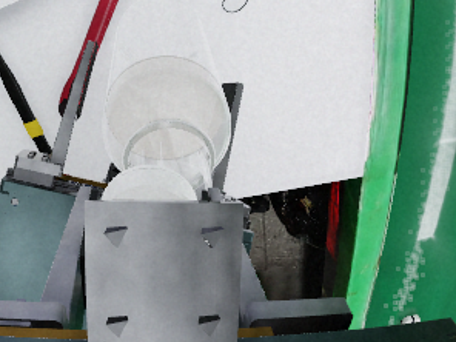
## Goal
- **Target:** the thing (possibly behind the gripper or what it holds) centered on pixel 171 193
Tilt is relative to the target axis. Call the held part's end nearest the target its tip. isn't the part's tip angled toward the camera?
no
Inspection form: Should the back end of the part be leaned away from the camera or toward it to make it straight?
The back end should be leaned 13° away from the camera.
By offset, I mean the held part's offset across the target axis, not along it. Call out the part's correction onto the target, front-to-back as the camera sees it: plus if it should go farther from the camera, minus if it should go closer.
-2 mm
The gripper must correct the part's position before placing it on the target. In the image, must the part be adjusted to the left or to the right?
To the right
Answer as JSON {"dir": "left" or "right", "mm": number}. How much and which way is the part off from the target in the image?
{"dir": "left", "mm": 9}
